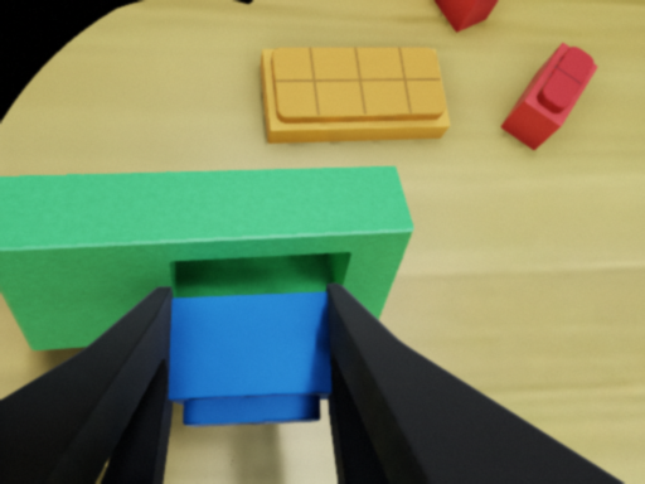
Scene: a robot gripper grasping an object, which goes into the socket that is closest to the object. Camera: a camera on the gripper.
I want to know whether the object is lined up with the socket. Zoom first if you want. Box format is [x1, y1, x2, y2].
[90, 124, 450, 484]
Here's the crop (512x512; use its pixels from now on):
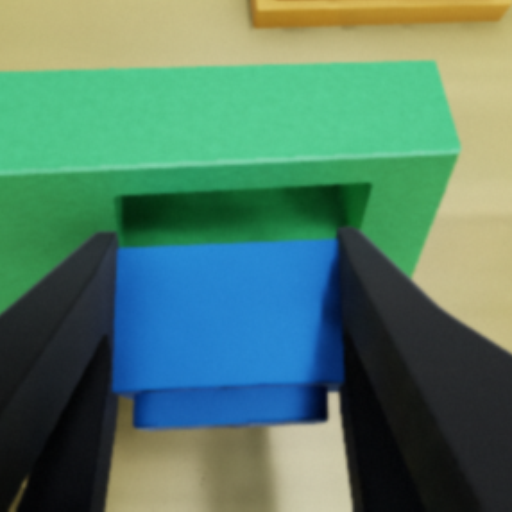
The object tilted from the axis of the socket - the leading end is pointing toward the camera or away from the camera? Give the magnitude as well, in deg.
Toward, 17°
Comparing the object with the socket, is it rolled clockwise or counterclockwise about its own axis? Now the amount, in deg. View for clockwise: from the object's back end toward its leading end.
Counterclockwise, 9°
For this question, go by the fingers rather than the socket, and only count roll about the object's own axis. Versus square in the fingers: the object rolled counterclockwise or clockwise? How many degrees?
Counterclockwise, 5°
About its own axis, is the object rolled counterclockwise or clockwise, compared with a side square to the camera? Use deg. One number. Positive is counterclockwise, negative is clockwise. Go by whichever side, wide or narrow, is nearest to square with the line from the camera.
6
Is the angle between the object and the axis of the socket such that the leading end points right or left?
Right
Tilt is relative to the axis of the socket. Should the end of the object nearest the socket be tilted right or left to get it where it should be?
left
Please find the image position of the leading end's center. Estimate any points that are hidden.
x=231, y=256
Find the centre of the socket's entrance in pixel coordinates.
x=243, y=228
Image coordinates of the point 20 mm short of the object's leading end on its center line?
x=232, y=397
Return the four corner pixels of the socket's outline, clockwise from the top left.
x=113, y=195, x=373, y=182, x=353, y=256, x=122, y=271
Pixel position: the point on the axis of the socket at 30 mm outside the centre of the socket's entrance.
x=264, y=422
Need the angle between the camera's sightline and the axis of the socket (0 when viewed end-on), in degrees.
57°
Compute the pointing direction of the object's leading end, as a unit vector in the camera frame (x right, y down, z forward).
[-0.04, -0.95, 0.32]
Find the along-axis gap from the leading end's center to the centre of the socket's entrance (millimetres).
4.5 mm
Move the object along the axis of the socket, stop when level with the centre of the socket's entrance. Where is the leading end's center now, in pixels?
x=229, y=230
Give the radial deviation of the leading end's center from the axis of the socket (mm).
2.1 mm
